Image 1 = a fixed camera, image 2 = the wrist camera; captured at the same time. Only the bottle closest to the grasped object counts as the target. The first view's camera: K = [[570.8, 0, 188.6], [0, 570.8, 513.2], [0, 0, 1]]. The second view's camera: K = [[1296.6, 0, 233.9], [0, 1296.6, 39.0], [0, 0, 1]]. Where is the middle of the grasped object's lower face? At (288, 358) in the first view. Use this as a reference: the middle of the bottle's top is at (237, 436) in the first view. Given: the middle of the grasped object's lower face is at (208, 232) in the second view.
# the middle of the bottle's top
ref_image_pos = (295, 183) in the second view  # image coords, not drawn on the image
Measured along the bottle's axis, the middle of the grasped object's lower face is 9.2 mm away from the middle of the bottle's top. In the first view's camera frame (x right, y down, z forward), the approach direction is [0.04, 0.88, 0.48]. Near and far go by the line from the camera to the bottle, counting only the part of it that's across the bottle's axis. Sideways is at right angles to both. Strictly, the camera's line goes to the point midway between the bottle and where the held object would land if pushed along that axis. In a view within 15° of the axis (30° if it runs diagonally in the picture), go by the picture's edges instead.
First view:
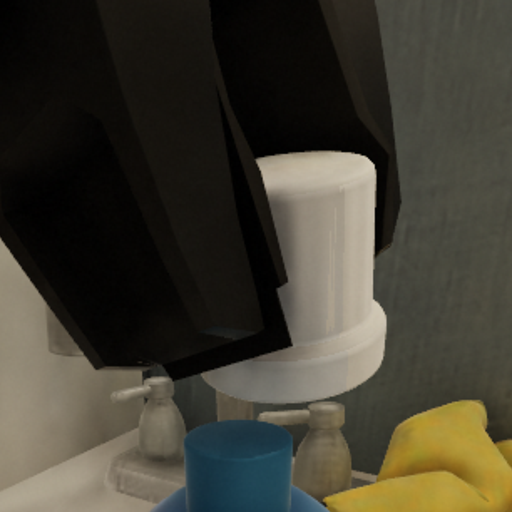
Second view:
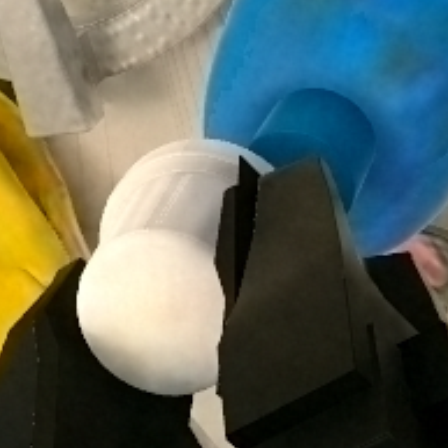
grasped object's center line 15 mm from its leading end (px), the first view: (286, 247)
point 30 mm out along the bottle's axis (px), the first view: (236, 193)
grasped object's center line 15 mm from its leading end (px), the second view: (180, 283)
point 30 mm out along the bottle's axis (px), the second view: (216, 322)
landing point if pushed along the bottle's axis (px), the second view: (232, 195)
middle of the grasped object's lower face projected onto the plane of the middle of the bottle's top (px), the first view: (285, 421)
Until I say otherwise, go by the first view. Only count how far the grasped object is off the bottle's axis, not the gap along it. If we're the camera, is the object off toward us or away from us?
away from us
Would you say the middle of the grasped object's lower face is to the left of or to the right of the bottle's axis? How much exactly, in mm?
right, 6.9 mm
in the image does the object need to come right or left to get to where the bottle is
left
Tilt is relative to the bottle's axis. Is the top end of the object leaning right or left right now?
Left
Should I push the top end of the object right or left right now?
Right
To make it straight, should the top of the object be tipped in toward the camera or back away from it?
It should be tipped 13 degrees back away from the camera.
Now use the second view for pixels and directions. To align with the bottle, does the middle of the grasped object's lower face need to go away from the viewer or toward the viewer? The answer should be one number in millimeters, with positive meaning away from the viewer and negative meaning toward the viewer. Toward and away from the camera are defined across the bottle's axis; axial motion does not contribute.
-6.9
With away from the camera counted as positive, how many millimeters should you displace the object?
-6.9 mm
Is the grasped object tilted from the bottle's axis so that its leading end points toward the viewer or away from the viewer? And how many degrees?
away, 13 deg
